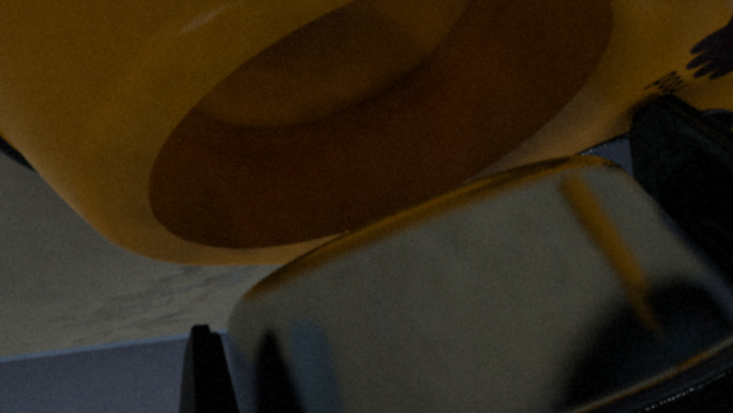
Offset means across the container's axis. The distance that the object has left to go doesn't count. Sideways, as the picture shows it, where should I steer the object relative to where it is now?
Further right
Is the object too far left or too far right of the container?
left
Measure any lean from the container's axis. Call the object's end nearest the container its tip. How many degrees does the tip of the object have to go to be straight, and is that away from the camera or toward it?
6°, away from the camera
